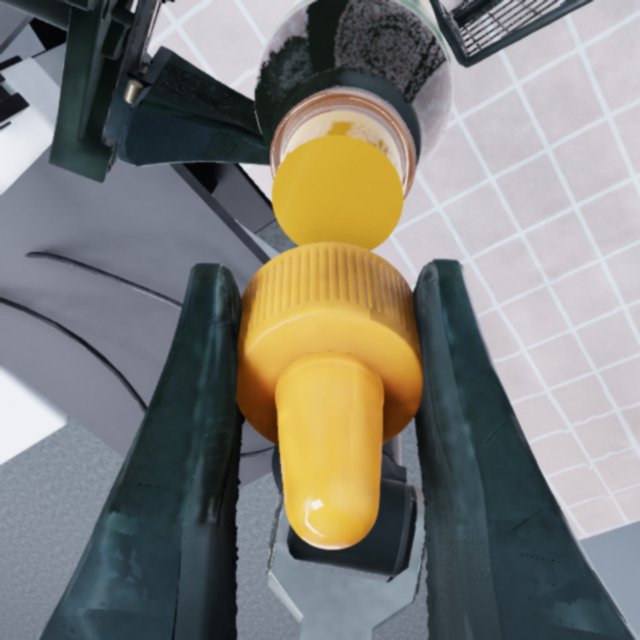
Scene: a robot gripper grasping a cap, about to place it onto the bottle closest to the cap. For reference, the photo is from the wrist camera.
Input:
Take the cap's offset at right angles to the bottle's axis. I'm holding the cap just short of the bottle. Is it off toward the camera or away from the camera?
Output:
It's off away from the camera.
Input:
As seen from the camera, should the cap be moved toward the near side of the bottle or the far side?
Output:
near
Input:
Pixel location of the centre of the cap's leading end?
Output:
(327, 319)
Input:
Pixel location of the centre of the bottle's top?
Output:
(337, 200)
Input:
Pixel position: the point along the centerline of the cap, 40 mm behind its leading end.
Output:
(330, 496)
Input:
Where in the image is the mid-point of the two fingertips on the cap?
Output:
(327, 286)
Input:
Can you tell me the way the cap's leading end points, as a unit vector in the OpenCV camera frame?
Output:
[0.00, -0.56, 0.83]
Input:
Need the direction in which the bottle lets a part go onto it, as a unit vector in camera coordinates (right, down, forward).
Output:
[0.09, -0.56, 0.82]
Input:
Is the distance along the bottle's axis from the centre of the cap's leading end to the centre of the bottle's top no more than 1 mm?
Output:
no
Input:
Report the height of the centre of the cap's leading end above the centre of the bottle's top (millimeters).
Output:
19.4 mm
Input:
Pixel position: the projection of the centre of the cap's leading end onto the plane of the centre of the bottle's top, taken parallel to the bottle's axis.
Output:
(335, 266)
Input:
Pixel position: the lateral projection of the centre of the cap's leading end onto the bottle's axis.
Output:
(329, 247)
